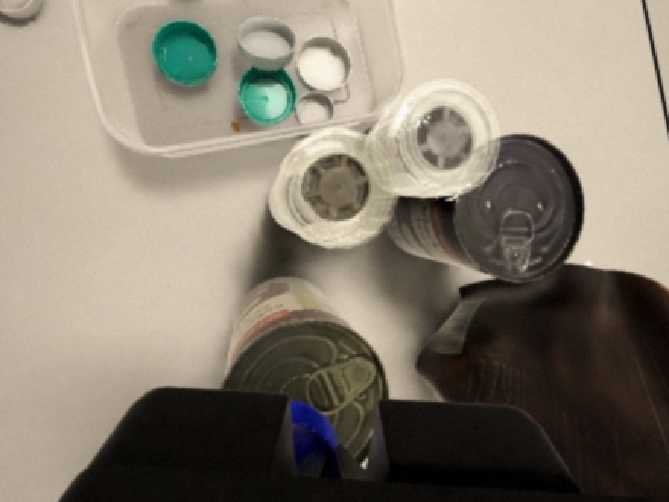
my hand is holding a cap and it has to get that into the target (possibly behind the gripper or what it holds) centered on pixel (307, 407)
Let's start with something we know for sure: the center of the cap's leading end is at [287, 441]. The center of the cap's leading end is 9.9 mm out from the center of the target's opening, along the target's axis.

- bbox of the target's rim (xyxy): [219, 321, 387, 493]
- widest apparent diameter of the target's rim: 179 px
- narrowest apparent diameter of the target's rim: 159 px
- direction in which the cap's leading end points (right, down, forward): [0.03, -0.19, 0.98]
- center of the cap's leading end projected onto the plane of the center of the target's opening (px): [284, 426]
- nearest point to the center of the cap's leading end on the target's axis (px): [310, 420]
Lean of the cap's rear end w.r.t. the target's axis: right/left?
left
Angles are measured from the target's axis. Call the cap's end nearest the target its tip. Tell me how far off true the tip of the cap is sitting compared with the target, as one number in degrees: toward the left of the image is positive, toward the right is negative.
-15°
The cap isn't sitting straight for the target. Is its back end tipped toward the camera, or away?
Away
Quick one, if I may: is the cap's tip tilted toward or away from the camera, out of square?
Toward
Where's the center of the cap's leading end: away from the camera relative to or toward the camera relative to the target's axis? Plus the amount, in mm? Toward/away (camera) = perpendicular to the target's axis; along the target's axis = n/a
away, 5.3 mm
